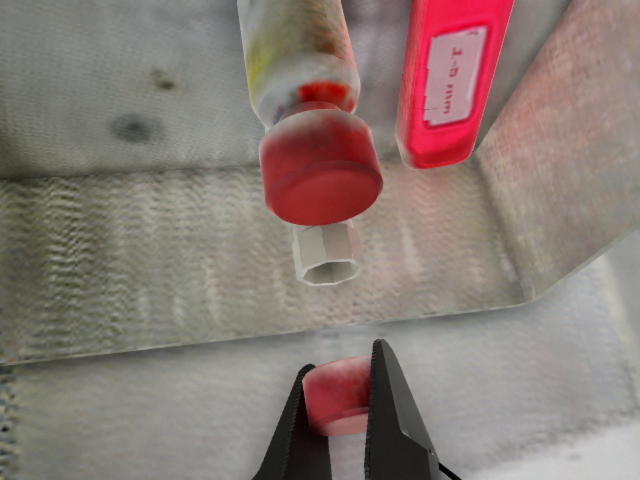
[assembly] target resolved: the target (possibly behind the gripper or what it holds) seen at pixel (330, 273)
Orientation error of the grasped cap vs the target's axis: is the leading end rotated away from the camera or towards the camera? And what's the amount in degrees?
5 degrees away

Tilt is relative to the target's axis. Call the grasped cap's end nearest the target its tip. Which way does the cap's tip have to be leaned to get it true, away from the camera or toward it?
Toward

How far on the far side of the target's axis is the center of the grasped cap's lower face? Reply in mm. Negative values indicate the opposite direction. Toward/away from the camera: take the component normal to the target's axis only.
7

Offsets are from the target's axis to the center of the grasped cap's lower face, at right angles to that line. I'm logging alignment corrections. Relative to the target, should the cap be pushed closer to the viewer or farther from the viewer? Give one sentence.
It should be pushed closer to the viewer.

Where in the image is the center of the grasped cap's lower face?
(347, 371)

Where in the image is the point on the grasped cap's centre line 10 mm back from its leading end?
(355, 412)

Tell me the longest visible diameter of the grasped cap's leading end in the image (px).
91

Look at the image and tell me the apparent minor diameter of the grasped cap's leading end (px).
27

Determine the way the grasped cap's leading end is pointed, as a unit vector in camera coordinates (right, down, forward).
[-0.16, -0.85, 0.51]

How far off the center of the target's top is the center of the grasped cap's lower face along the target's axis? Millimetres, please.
24 mm

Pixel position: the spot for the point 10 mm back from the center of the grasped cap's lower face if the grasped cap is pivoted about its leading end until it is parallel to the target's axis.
(354, 412)

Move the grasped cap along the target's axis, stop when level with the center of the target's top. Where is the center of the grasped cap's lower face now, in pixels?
(331, 282)
